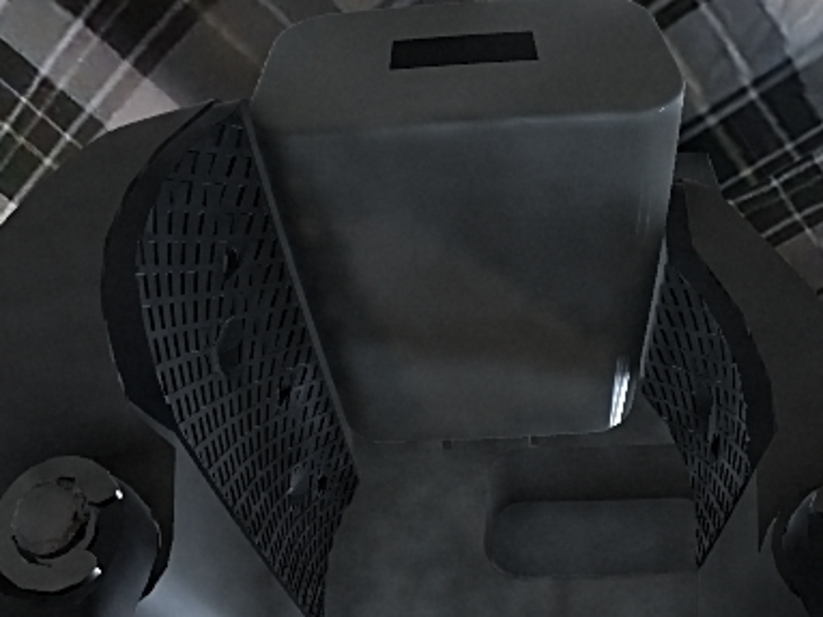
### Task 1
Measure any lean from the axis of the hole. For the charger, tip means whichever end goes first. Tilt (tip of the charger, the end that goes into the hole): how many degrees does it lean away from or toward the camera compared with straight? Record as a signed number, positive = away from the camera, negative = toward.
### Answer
2°

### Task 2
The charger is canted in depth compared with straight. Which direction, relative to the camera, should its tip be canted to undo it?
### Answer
Toward the camera

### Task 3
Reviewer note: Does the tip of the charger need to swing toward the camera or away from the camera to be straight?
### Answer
The tip needs to swing 2° toward the camera.

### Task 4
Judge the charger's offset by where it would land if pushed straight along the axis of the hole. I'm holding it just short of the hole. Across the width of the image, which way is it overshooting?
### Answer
To the left.

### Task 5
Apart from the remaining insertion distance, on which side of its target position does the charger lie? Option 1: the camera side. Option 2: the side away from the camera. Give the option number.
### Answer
2

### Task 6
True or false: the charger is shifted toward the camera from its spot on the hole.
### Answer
False

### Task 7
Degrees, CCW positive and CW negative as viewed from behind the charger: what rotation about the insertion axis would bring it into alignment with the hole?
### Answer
-4°

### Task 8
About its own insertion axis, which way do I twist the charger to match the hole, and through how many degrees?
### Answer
Clockwise, through 4 degrees.

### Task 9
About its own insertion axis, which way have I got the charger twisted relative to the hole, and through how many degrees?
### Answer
Counterclockwise, through 4 degrees.
